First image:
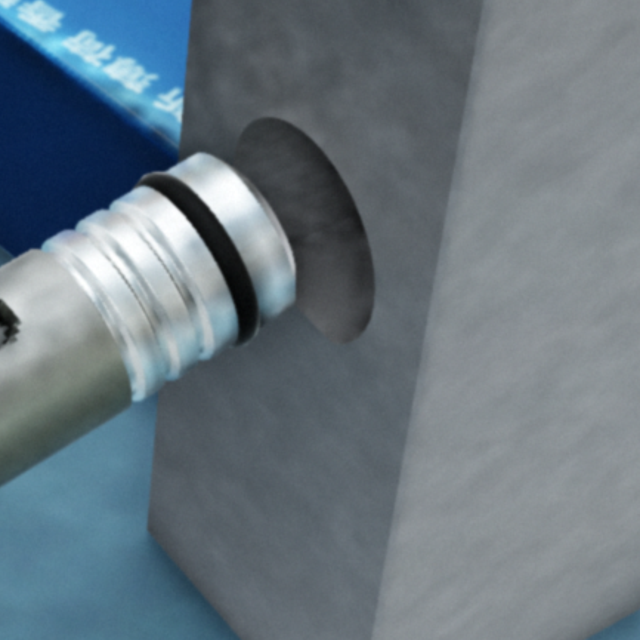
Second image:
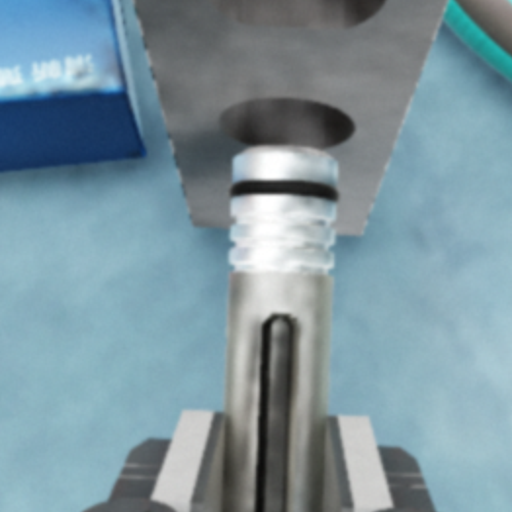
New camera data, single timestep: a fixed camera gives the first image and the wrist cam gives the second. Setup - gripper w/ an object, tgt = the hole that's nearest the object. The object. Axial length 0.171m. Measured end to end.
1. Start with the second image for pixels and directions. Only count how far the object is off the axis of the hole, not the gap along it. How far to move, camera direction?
4.0 mm away from the camera.
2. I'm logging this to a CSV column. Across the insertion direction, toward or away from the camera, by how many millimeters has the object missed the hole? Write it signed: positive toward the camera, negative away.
4.0
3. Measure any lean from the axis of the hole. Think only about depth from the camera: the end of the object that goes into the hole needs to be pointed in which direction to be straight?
Away from the camera
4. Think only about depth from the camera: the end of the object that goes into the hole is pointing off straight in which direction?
Toward the camera
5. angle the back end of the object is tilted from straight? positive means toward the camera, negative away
-10.6°
